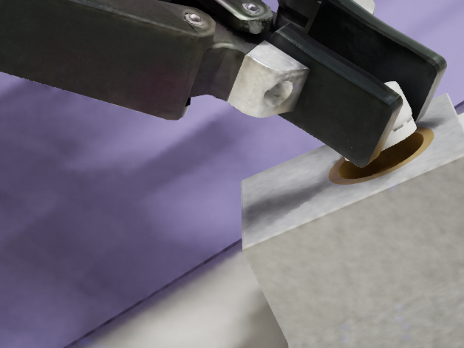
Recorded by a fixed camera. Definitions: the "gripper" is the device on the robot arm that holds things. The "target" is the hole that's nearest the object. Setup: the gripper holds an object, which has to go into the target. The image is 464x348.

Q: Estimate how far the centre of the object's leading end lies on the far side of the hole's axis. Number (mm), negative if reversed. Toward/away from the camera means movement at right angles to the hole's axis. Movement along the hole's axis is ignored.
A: 1.2
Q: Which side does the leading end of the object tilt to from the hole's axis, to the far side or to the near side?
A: Near side
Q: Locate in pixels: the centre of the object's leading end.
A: (381, 143)
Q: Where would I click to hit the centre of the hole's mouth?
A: (380, 155)
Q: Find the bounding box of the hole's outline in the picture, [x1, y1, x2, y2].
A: [338, 132, 423, 178]
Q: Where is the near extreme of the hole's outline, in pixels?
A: (387, 169)
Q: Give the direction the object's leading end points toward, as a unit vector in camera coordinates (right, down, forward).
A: [0.42, 0.89, 0.17]
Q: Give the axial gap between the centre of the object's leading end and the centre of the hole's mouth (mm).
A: 2.5
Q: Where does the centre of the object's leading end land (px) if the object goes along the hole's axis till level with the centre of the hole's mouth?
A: (384, 151)
